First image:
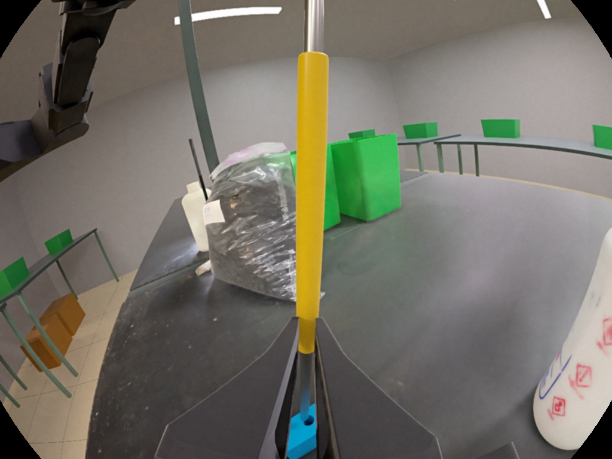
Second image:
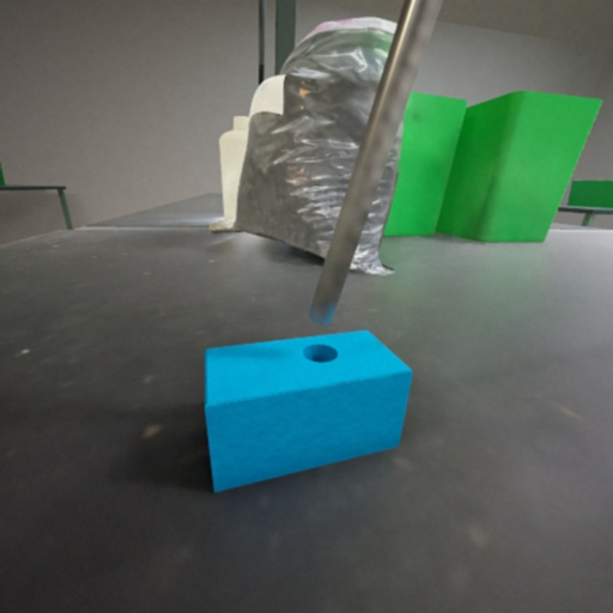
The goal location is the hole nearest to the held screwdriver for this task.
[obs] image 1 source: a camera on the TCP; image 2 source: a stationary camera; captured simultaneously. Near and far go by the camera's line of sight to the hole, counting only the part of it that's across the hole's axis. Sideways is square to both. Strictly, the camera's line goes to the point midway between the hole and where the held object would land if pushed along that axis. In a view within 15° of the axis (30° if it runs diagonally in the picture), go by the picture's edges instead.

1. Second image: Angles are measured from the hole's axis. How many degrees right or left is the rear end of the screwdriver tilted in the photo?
13° right.
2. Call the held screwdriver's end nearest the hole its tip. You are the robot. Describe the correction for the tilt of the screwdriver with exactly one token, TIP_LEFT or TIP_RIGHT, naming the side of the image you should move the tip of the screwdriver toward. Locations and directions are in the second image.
TIP_RIGHT
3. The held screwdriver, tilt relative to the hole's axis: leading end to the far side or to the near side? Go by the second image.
far side
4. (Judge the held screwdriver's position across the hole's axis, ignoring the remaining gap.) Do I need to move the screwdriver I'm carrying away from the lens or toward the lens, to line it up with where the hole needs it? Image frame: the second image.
I need to move it away from the lens.
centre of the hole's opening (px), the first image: (307, 420)
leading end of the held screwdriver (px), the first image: (304, 417)
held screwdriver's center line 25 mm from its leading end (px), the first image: (304, 404)
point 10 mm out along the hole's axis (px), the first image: (305, 415)
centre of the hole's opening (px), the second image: (320, 352)
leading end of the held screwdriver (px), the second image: (319, 319)
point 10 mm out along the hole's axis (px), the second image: (321, 322)
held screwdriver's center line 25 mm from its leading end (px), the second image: (347, 232)
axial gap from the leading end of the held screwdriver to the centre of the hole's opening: 11.7 mm
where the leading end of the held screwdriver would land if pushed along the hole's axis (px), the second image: (317, 356)
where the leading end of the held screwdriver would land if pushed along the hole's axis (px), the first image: (307, 422)
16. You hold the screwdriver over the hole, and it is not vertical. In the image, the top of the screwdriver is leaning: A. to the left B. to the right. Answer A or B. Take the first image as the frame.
B
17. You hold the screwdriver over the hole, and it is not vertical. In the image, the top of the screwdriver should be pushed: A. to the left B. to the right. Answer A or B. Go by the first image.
A
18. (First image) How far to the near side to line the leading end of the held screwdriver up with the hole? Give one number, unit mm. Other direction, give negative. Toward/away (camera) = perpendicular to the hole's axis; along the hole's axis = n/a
-2.0
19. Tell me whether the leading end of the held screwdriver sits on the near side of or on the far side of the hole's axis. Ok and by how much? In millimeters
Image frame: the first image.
2.0 mm to the near side
